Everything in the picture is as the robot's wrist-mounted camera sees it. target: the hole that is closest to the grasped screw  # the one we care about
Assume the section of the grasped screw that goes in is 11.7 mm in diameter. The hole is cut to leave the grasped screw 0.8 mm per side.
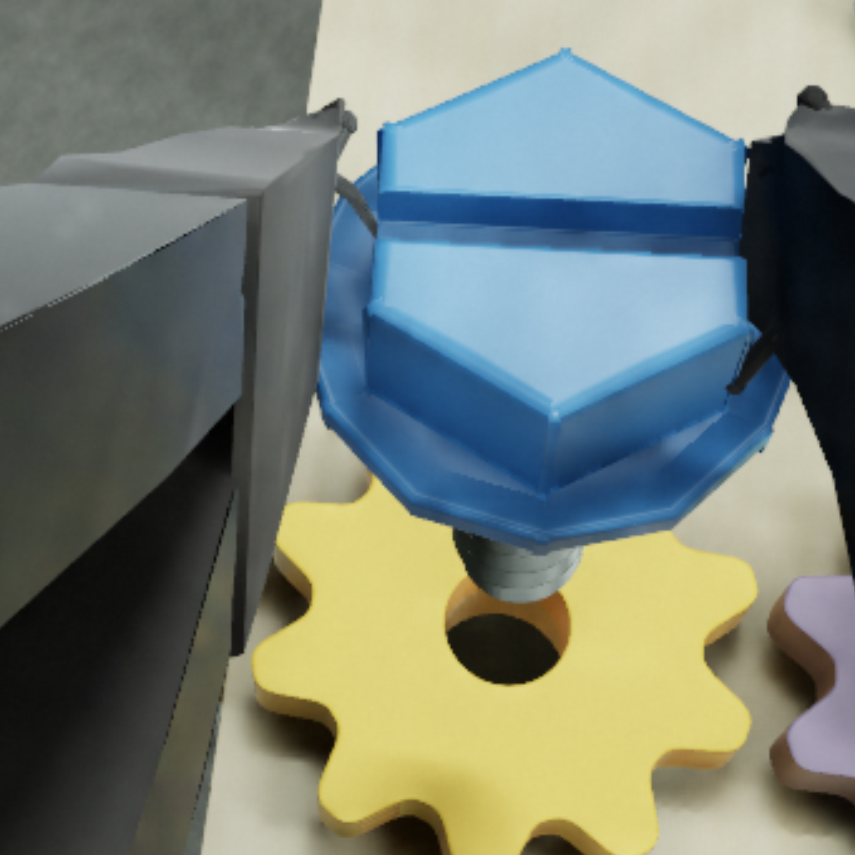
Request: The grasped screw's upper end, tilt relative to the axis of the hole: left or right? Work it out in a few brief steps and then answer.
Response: Leading end at (520, 549)
50 mm back along its center line: (558, 287)
If it were straight, that would be at (591, 310)
The difference has a component of 37.8 px left
At about 15.28 px/mm, that's 37.8 / 15.28 = 2.5 mm
Its upper end leans asin(2.5 / 50) = 3° that way, so its leading end points right
=> left

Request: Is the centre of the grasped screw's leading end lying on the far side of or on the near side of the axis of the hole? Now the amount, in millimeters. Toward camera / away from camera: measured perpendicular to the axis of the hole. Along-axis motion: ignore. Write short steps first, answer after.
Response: Leading end at (520, 549), hole at (507, 623)
Gap along the axis ≈ 34.3 mm
Pushed straight in, it lands at (490, 650)
Its miss has a component of 31.3 px to the near side
Scale that way ≈ 9.15 px/mm
Offset = 31.3 / 9.15 = 3.4 mm
=> near side, 3.4 mm

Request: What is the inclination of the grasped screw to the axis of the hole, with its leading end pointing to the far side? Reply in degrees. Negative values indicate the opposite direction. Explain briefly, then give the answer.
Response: If it were straight, the grasped screw would be seen about 19° from end-on
It's seen about 20° from end-on
Its upper end leans 20 - 19 = 1° to the far side, so its leading end points to the near side
=> -1

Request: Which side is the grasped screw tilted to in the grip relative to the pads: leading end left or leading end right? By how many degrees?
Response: left, 1°

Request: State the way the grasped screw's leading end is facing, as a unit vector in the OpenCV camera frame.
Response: [0.02, 0.43, 0.90]
